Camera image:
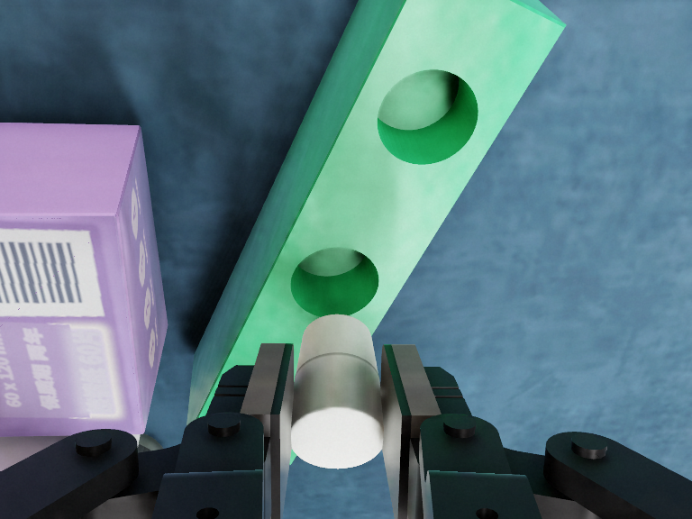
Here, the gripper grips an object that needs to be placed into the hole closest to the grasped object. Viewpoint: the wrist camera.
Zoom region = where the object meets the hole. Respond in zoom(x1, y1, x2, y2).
zoom(150, 179, 490, 519)
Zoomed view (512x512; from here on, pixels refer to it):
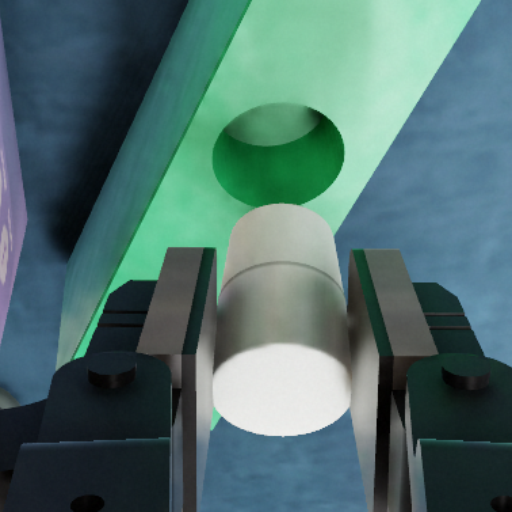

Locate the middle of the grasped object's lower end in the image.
(281, 240)

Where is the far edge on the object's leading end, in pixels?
(287, 276)

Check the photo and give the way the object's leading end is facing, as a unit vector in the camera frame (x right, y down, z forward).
[-0.01, -0.62, 0.79]

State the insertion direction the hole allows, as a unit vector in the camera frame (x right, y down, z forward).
[-0.10, -0.58, 0.81]

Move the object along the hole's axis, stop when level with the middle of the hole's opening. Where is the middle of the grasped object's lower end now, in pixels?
(275, 195)

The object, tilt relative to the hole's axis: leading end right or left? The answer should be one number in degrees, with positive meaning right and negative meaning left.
5

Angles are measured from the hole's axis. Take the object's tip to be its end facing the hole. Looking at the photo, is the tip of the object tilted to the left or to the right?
To the right.

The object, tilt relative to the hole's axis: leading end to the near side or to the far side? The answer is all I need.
Near side

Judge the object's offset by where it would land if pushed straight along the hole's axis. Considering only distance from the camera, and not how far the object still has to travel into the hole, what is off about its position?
It is too far from the camera
